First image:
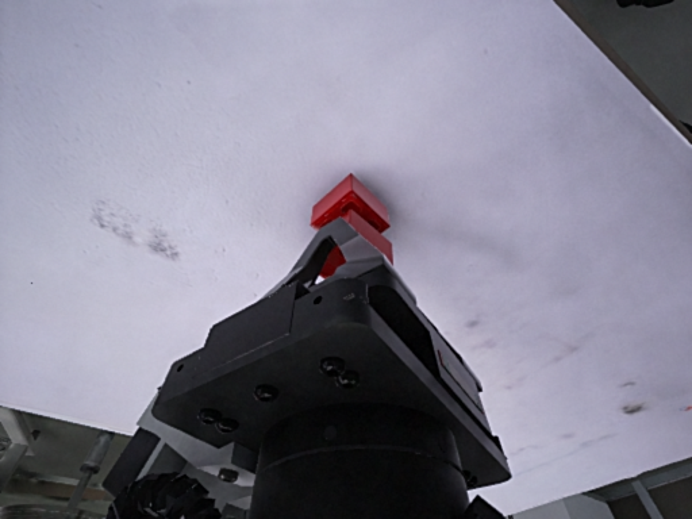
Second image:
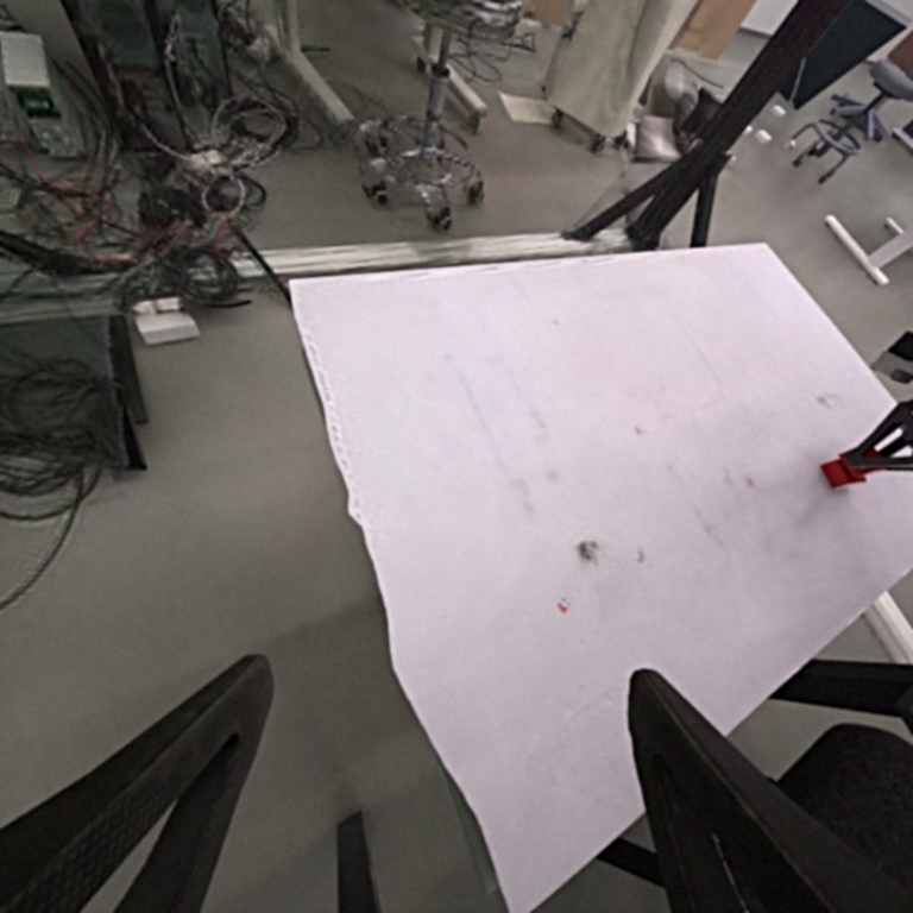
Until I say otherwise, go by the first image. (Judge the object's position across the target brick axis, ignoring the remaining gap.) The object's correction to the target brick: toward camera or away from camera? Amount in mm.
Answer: Toward camera, 7 mm.
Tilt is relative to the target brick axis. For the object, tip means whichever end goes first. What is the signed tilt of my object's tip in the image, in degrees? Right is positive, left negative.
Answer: 4°
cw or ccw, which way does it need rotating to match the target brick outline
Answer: cw
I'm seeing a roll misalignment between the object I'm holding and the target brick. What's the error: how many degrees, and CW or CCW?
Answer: 3° CCW
